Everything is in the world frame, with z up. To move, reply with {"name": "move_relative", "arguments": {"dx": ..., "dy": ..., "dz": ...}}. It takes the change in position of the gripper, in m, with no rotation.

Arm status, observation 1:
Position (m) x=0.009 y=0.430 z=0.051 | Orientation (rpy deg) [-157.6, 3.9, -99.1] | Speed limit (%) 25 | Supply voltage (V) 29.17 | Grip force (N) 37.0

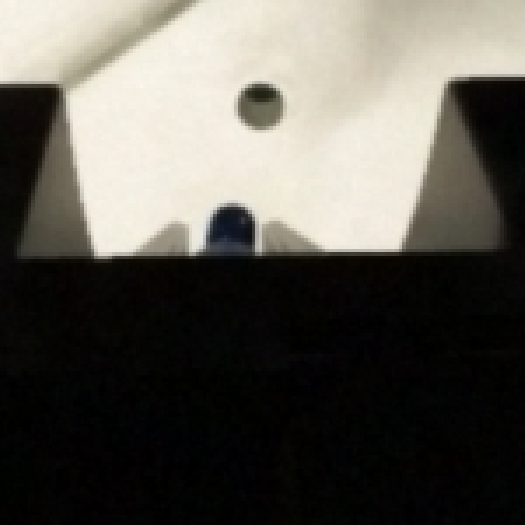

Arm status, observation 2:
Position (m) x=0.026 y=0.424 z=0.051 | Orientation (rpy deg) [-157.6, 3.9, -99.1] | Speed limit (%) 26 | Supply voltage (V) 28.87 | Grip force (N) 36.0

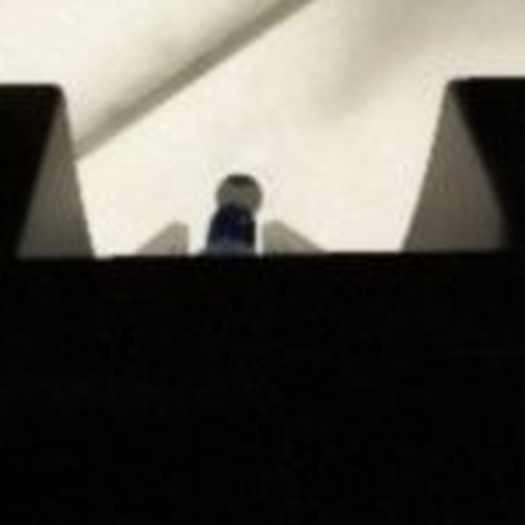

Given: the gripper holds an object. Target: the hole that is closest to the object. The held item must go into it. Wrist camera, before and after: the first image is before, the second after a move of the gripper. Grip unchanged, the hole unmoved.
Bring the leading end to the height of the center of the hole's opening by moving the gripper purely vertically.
{"name": "move_relative", "arguments": {"dx": 0.000, "dy": 0.000, "dz": -0.020}}
